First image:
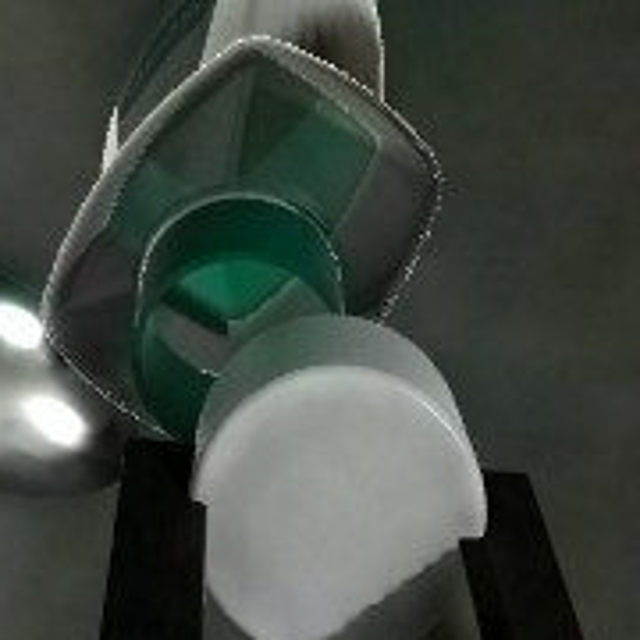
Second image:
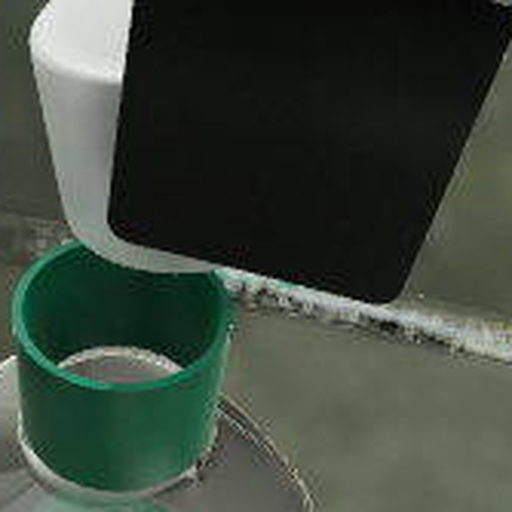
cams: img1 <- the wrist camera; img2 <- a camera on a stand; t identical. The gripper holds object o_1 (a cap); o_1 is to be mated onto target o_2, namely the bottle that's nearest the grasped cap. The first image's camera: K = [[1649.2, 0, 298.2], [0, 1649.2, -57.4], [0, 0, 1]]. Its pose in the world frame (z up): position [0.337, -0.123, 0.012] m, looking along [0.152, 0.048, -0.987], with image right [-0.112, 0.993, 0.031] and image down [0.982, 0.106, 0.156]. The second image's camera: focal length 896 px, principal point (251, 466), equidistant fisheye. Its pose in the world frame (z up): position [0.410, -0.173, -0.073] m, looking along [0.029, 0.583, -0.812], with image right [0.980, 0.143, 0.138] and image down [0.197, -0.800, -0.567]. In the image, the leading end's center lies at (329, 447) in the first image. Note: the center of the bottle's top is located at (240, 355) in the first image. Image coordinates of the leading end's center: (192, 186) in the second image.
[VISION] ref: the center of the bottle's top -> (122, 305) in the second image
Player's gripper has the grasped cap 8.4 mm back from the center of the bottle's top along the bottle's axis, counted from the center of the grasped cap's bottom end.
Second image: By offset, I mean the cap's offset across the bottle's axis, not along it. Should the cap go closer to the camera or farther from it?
Closer
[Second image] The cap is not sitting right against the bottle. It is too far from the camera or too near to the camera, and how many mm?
Too far from the camera, by 7 mm.
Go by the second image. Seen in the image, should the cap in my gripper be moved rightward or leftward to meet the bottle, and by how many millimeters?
Leftward, 5 mm
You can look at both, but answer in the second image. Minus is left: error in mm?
5 mm
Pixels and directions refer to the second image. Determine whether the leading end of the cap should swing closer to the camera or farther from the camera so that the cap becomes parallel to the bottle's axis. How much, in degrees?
0°
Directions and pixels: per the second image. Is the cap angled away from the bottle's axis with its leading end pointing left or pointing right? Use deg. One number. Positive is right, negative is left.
+10
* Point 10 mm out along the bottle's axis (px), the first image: (240, 402)
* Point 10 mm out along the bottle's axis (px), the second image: (126, 221)
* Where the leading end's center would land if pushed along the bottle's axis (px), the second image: (184, 255)
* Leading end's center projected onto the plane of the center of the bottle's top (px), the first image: (324, 405)
